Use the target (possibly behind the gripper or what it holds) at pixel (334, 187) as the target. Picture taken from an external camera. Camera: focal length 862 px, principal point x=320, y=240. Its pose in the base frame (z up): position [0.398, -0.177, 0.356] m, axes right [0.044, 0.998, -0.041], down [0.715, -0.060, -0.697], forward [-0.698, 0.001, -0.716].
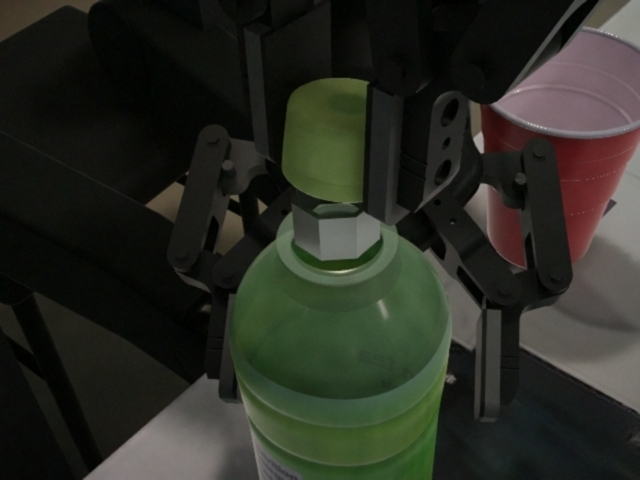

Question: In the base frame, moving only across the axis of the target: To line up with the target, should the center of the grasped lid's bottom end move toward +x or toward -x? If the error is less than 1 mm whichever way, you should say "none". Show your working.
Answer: Move to the right ≈ -1.7 mm, along [0.03, 1.00, 0.00]
Move away from the viewer ≈ 1.4 mm, along [-1.00, 0.03, 0.00]
x: -1.7 × 0.03 + 1.4 × -1.0 = -1.5 mm
Answer: -x
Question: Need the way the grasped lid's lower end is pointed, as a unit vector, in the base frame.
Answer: [0.15, -0.13, -0.98]
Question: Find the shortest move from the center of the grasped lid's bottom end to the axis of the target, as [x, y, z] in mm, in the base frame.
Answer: [-1.5, -1.6, 0.0]
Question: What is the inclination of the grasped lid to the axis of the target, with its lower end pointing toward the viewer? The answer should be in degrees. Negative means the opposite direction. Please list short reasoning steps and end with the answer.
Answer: Lower end at x=340, y=168
10 mm back along its center line: x=345, y=133
If it were straight, that would be at x=339, y=137
The difference has a component of 4.1 px away from the viewer
At about 2.66 px/mm, that's 4.1 / 2.66 = 1.5 mm
Its rear end leans asin(1.5 / 10) = 9° that way, so its lower end points toward the viewer
Answer: 9
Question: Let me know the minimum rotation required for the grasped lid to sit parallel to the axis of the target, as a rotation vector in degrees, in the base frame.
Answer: [8, 9, 0]
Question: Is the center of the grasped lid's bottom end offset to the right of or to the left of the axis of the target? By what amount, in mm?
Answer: Right, 1.7 mm
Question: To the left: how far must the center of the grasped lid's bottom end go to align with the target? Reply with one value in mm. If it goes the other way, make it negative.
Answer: 1.7
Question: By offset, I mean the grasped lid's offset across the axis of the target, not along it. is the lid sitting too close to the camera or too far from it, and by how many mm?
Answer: too close to the camera, 1.4 mm
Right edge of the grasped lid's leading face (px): x=399, y=173
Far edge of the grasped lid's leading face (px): x=338, y=138
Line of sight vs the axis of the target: 48°
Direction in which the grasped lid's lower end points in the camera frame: [-0.09, 0.80, 0.60]
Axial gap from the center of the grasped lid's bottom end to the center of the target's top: 7.4 mm
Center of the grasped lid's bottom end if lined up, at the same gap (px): x=333, y=165
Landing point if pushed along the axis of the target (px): x=341, y=191
